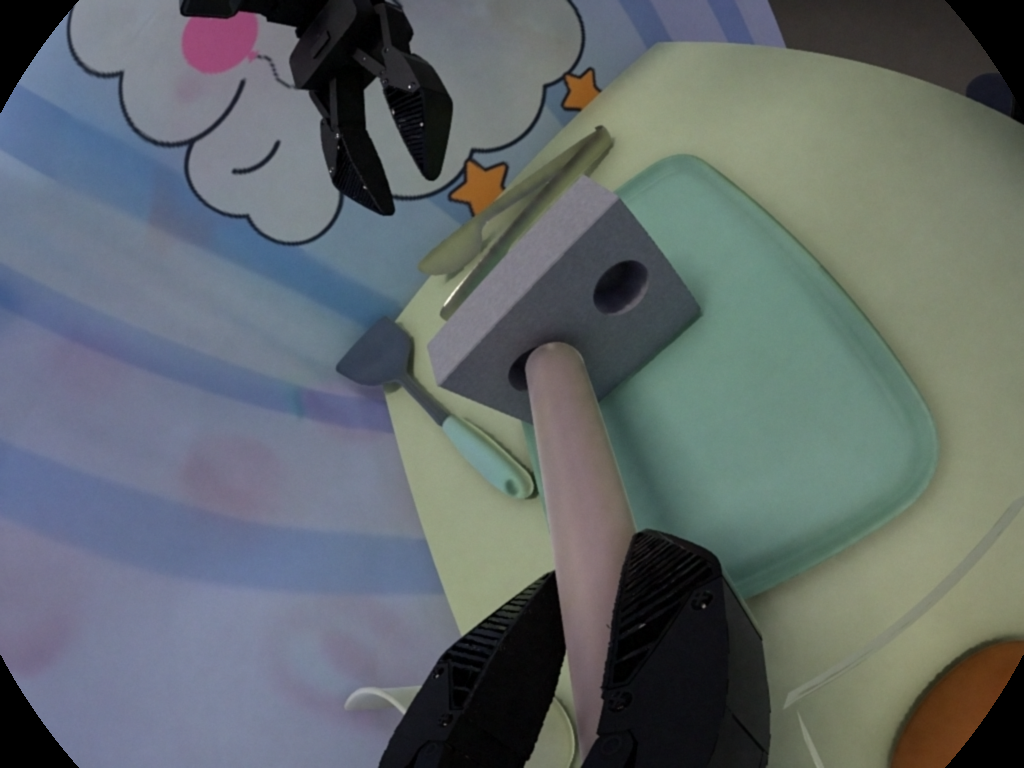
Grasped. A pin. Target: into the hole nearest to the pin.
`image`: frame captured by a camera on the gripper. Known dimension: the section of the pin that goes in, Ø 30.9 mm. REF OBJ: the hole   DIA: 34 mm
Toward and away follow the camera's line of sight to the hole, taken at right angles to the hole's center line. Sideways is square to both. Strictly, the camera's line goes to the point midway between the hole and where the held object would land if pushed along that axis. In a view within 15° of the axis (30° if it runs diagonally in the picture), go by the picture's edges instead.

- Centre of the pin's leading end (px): [554, 364]
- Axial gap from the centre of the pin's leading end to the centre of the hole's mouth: 4 mm

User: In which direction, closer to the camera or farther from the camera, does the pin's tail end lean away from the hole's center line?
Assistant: Closer

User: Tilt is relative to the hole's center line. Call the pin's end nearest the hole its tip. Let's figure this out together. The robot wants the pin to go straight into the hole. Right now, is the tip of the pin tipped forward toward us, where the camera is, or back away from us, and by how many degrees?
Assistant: Back away from us, 12 degrees.

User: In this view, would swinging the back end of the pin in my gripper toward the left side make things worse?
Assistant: Yes

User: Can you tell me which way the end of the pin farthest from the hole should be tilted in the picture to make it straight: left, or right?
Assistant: Right

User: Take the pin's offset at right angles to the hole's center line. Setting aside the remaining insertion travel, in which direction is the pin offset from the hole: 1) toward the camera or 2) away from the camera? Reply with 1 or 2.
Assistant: 1

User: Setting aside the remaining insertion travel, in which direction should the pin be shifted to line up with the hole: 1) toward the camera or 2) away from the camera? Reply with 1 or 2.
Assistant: 2
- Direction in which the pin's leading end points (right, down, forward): [-0.07, -0.64, 0.77]
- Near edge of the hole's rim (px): [526, 350]
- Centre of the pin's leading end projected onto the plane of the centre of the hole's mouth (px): [551, 359]
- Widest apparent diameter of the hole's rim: 62 px
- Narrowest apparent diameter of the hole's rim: 42 px
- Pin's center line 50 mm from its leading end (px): [570, 434]
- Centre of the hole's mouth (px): [538, 370]
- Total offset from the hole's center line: 9 mm
